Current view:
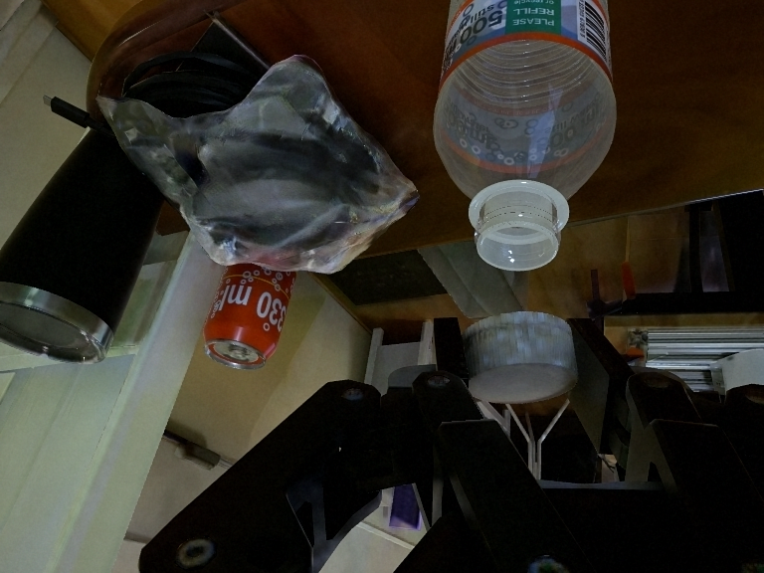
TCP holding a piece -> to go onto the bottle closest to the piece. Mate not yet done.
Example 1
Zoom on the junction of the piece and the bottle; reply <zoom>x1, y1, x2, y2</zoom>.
<zoom>340, 120, 650, 430</zoom>
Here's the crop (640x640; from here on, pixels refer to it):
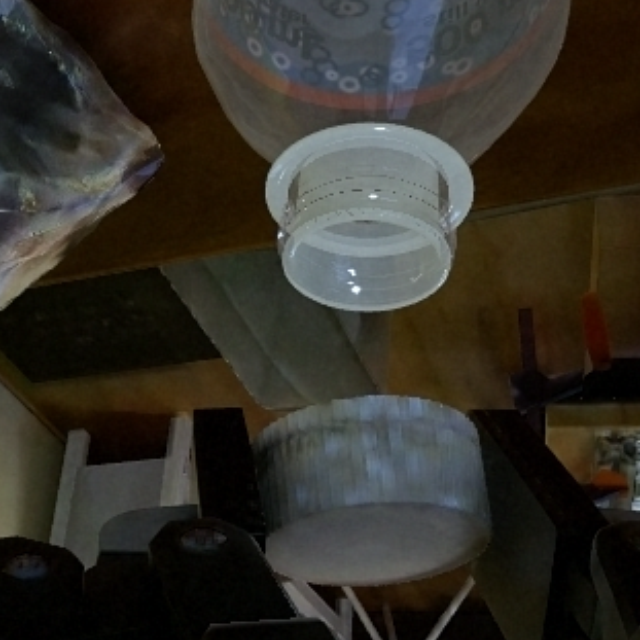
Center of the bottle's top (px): [365, 266]
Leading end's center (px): [360, 447]
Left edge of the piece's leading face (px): [247, 455]
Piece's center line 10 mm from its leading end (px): [369, 515]
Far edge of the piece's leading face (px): [358, 493]
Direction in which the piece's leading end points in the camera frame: [0.00, -0.85, 0.52]
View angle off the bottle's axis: 54 deg
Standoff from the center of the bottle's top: 33 mm
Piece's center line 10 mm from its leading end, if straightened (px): [358, 514]
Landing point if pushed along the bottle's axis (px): [367, 250]
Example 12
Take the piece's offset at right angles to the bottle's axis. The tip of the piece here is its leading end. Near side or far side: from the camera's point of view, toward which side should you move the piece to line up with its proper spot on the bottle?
Far side
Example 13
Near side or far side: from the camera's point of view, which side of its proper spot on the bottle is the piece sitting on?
Near side
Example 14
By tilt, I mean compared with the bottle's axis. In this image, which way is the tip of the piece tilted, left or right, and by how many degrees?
Left, 9 degrees
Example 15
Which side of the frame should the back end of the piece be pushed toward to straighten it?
Left
